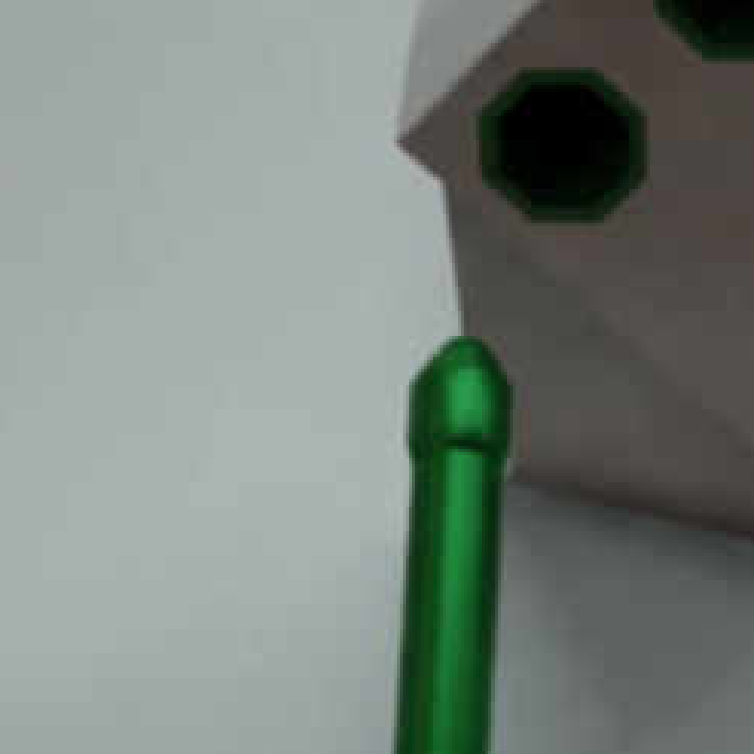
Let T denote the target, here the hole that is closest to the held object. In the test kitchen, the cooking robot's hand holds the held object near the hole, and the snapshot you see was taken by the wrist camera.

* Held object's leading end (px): x=465, y=345
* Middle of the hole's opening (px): x=562, y=147
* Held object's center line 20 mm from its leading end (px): x=449, y=645
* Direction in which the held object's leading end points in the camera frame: [-0.01, -0.93, 0.36]
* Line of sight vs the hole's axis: 28.0 degrees
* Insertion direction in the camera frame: [-0.04, -0.71, 0.71]
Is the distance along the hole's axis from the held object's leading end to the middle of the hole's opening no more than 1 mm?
No
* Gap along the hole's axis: 27 mm
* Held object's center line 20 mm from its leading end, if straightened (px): x=443, y=554
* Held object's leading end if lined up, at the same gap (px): x=552, y=360
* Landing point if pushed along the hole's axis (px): x=488, y=133
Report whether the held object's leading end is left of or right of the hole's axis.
Left
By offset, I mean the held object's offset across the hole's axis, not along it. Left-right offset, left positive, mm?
5 mm
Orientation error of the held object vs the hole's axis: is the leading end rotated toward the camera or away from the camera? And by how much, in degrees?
Toward, 23.7 degrees
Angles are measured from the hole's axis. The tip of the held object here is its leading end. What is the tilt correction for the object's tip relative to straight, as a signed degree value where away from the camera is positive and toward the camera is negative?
+23.7°
